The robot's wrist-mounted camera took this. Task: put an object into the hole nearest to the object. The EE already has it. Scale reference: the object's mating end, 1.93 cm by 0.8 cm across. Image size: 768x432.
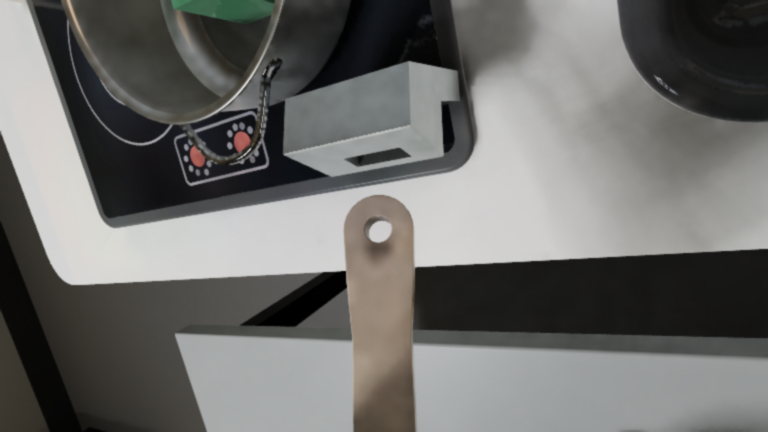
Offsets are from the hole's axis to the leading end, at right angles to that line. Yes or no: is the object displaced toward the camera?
Yes
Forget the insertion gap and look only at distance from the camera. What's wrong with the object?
Too close to the camera.
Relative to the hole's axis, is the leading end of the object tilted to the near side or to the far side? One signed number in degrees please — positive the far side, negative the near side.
0
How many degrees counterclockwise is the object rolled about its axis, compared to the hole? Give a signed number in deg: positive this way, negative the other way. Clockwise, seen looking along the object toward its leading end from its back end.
-21
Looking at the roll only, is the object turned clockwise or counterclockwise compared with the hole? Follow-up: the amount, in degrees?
21° clockwise
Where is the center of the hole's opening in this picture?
(377, 157)
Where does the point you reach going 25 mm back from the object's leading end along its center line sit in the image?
(381, 287)
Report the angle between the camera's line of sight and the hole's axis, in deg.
70
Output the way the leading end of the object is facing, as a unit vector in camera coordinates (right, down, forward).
[-0.03, -0.98, 0.20]
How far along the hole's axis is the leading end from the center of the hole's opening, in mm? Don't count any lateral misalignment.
17.3 mm
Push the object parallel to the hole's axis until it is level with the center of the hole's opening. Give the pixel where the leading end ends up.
(378, 141)
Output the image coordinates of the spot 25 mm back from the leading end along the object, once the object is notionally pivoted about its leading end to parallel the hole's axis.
(380, 287)
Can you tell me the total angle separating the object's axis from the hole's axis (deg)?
1
